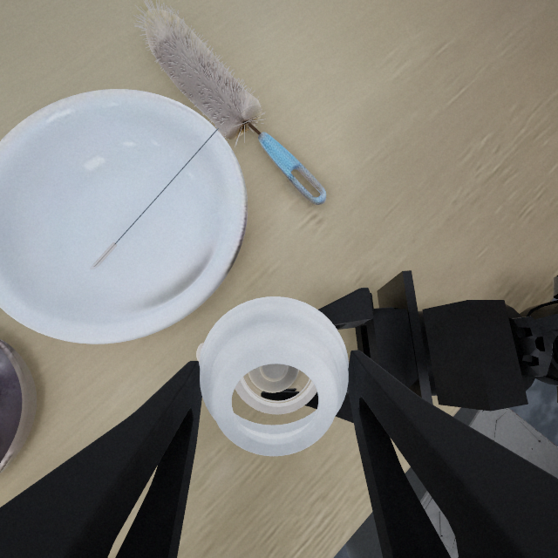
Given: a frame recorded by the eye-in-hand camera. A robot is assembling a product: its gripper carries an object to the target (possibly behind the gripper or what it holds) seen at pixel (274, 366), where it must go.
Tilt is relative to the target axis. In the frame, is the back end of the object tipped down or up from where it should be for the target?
down
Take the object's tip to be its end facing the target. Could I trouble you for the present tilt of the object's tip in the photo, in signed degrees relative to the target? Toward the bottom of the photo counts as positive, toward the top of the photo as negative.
-25°
